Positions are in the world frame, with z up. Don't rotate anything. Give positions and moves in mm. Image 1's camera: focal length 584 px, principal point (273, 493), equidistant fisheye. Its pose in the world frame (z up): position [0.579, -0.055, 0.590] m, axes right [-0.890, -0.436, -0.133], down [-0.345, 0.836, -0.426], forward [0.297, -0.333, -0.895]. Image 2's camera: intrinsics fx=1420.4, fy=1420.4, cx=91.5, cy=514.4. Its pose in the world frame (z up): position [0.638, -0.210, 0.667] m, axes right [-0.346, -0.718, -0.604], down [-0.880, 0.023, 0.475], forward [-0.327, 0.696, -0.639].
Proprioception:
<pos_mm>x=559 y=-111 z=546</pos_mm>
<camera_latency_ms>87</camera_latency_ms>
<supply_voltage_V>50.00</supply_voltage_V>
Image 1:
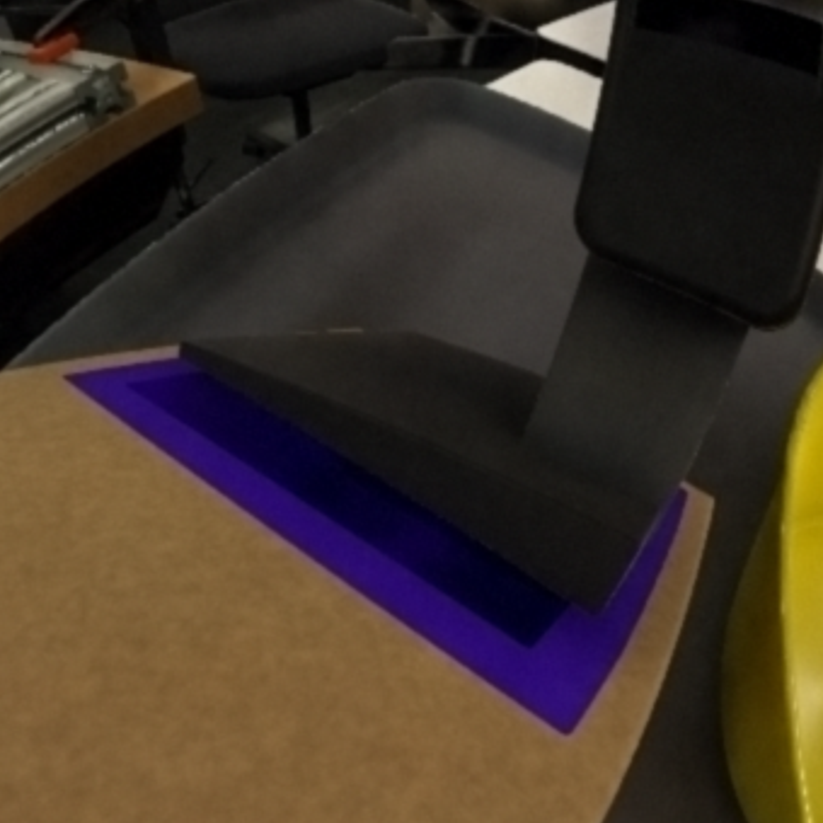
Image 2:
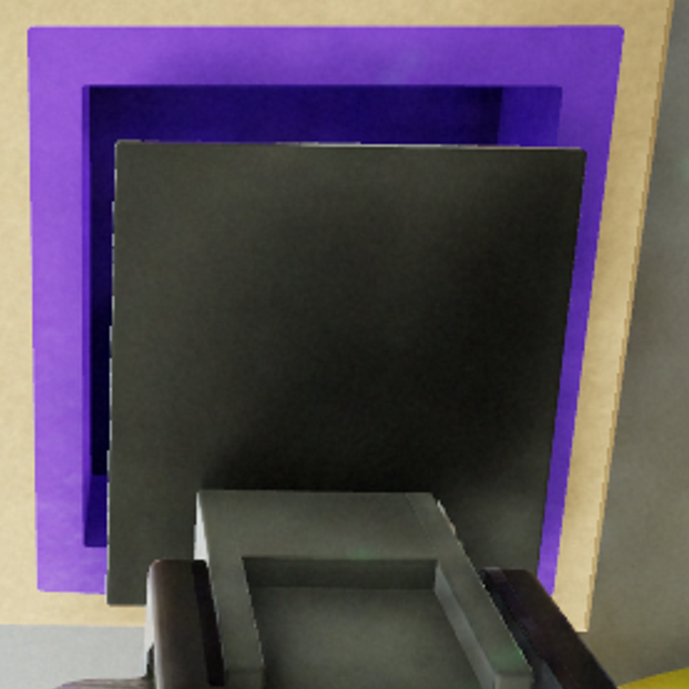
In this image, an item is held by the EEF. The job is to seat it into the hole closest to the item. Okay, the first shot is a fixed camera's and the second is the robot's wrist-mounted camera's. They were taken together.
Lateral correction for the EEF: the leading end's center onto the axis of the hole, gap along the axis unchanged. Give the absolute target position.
x=565 y=-110 z=546
